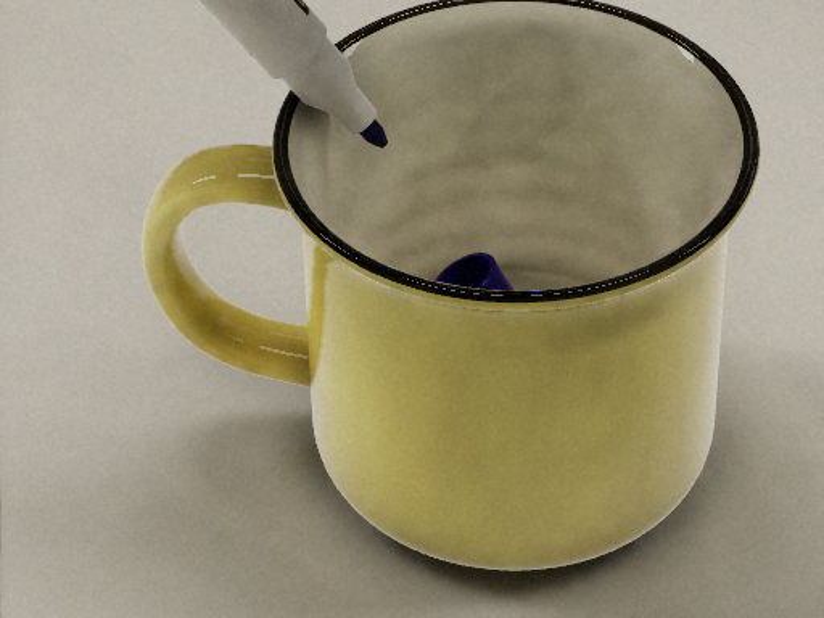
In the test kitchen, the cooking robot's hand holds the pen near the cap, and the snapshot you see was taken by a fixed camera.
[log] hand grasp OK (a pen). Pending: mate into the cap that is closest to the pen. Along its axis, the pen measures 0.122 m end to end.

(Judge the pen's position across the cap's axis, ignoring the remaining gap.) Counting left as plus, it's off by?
-1.7 mm
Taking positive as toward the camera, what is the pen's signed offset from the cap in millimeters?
-2.8 mm
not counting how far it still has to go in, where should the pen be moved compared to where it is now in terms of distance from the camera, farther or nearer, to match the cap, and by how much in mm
nearer, 2.8 mm
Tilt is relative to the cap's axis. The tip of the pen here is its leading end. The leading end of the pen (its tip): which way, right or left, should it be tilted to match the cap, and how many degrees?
Left, 8°
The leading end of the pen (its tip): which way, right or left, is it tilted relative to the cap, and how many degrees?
Right, 8°
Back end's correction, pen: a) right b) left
a
